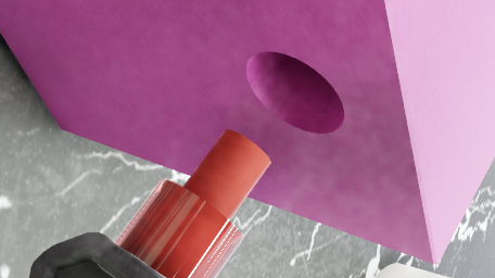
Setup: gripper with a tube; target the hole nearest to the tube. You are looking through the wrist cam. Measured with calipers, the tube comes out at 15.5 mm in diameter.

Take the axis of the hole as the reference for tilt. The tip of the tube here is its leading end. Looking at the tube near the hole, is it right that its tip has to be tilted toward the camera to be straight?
No
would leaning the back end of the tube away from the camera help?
no
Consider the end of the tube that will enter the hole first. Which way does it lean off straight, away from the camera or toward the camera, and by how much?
Toward the camera, 13°
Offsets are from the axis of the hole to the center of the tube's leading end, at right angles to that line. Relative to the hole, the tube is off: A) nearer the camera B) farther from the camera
A
